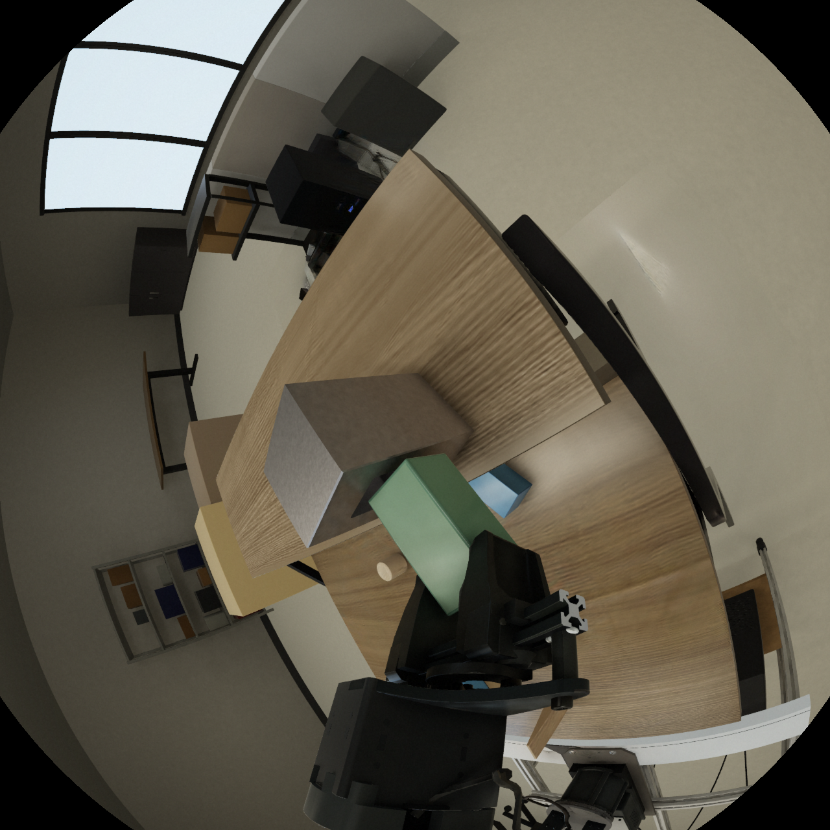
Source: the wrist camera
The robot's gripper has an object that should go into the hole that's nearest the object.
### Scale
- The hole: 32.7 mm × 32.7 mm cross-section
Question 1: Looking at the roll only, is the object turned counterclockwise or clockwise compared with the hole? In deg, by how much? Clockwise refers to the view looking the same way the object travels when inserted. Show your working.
Across its leading end, its midline runs from x=388, y=495 to x=426, y=454
Matched to the hole, that would run from x=392, y=494 to x=422, y=455
So it's rolled about 11° clockwise
Answer: Clockwise, 11°

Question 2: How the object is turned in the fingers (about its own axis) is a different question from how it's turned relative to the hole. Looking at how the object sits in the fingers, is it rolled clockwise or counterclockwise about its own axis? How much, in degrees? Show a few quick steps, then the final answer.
Across its leading end, its midline runs from x=388, y=495 to x=426, y=454
Square in the fingers, that would run from x=392, y=494 to x=422, y=455
So it's rolled about 10° clockwise
Answer: Clockwise, 10°

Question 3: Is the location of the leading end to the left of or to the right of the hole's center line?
Right

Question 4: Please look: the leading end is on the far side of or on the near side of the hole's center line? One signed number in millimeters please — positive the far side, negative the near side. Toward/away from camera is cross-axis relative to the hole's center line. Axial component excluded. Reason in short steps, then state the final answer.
Leading end at x=406, y=476, hole at x=387, y=489
Gap along the axis ≈ 4.0 mm
Pushed straight in, it lands at x=401, y=469
Its miss has a component of 7.1 px to the near side
Scale that way ≈ 0.71 px/mm
Offset = 7.1 / 0.71 = 10.0 mm
Answer: -10.0

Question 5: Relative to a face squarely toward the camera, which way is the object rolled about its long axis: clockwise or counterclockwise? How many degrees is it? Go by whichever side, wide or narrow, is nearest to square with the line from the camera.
Counterclockwise, 35°

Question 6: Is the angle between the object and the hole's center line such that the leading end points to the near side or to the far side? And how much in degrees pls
Near side, 1°

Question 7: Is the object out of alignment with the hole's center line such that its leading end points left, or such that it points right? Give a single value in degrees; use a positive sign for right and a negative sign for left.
+3

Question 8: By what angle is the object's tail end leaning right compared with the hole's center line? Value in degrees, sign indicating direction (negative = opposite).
-3

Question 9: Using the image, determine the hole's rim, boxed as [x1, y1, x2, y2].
[349, 459, 424, 519]

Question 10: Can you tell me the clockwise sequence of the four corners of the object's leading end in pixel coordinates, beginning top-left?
x=404, y=457, x=444, y=452, x=407, y=490, x=366, y=501

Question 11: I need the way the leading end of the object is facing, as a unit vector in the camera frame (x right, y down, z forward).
[-0.56, -0.71, 0.42]

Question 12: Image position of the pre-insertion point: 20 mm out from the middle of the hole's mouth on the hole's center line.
x=412, y=522

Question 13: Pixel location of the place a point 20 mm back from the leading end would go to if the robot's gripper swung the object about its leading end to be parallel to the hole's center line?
x=434, y=510
